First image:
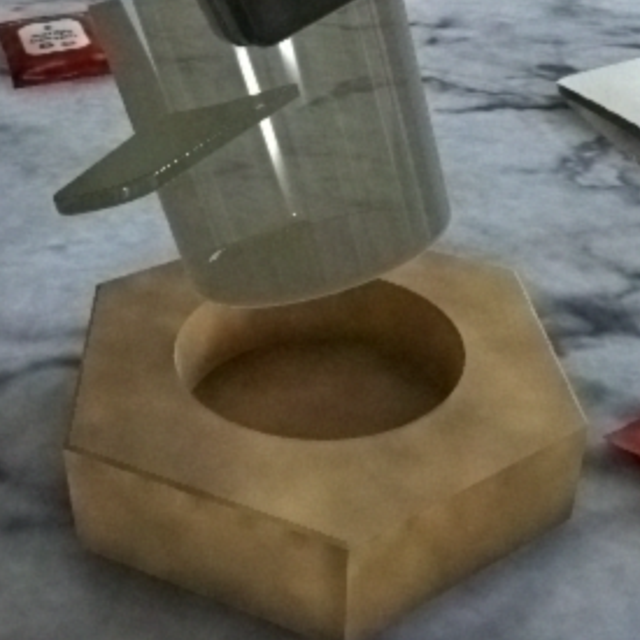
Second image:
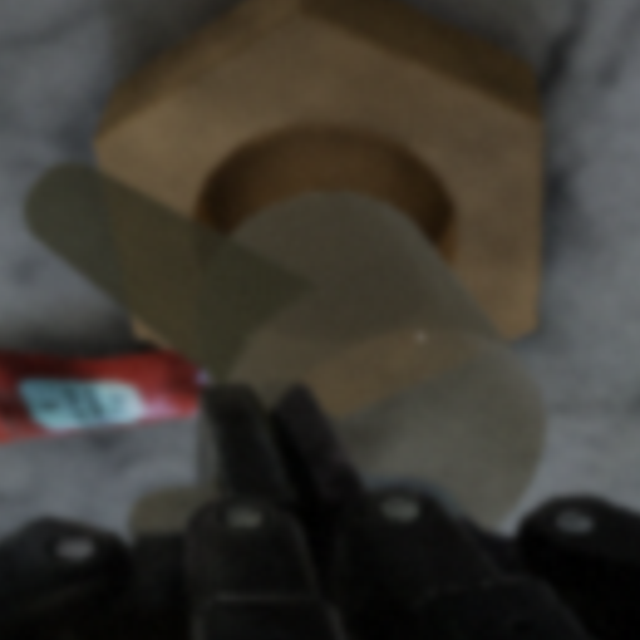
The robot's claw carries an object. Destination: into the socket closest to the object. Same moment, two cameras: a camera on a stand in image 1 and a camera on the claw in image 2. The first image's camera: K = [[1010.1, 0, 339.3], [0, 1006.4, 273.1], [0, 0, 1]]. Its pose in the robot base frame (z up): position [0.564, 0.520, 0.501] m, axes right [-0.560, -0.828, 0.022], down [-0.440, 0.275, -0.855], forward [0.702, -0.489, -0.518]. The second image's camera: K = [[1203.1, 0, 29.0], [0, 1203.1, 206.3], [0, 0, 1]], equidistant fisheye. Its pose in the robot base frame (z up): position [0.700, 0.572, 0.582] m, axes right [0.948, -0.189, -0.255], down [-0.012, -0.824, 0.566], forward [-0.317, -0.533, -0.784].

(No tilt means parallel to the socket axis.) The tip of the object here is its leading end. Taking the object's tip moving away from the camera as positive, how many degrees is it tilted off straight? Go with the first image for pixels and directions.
-12.3°
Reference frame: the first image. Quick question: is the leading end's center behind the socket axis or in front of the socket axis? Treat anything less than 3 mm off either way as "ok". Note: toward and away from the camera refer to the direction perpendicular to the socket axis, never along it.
ok
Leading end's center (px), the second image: [315, 301]
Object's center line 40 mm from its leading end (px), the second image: [383, 435]
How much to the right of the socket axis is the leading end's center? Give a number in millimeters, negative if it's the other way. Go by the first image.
0
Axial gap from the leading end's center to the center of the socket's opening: 18 mm
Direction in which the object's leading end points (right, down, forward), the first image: [0.27, 0.91, 0.32]
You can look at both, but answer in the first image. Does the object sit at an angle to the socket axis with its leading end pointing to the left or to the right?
Right
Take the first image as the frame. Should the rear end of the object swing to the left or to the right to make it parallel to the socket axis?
Right
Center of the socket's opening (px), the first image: [320, 345]
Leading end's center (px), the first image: [323, 254]
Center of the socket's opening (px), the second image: [324, 239]
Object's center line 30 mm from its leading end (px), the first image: [270, 76]
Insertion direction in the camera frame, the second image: [0.26, -0.57, 0.78]
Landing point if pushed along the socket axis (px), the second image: [322, 239]
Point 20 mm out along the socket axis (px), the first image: [321, 244]
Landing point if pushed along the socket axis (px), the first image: [322, 346]
